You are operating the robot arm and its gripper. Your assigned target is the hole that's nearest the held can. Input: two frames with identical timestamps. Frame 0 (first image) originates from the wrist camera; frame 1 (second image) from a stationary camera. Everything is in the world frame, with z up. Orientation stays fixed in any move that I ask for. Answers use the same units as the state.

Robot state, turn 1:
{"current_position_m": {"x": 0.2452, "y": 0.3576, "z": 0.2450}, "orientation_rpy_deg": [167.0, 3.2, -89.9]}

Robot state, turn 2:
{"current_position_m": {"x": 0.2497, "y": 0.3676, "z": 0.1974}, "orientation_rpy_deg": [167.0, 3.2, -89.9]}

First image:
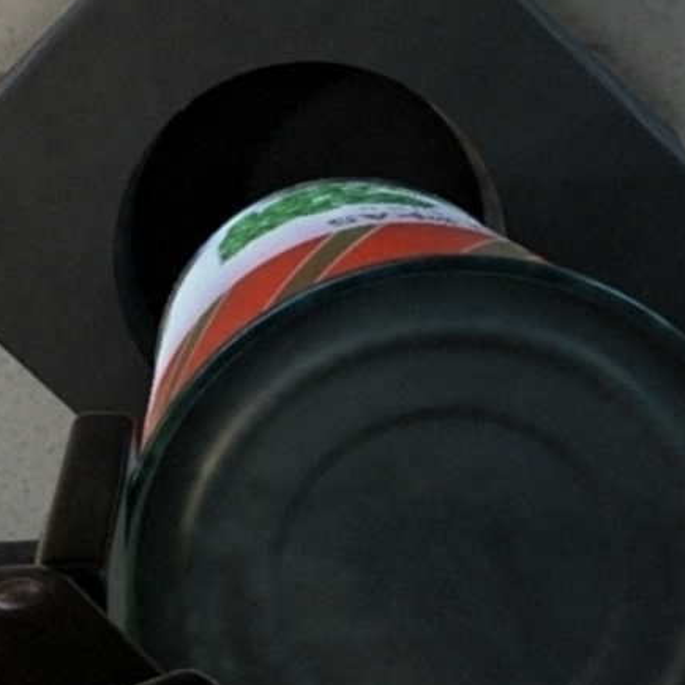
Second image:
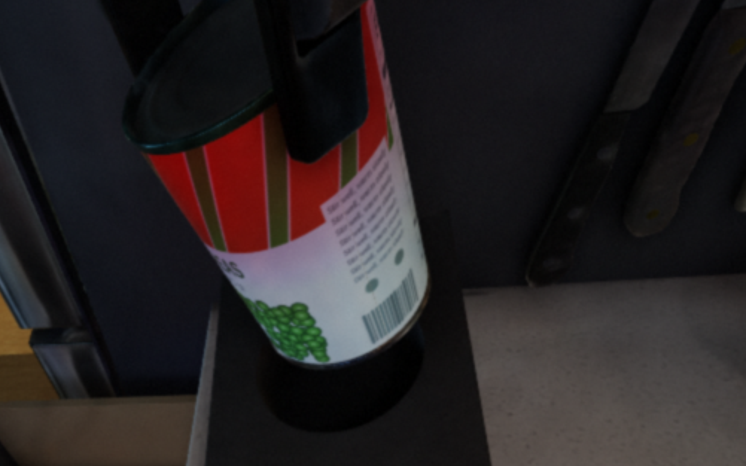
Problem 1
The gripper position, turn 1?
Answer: {"x": 0.2452, "y": 0.3576, "z": 0.2450}
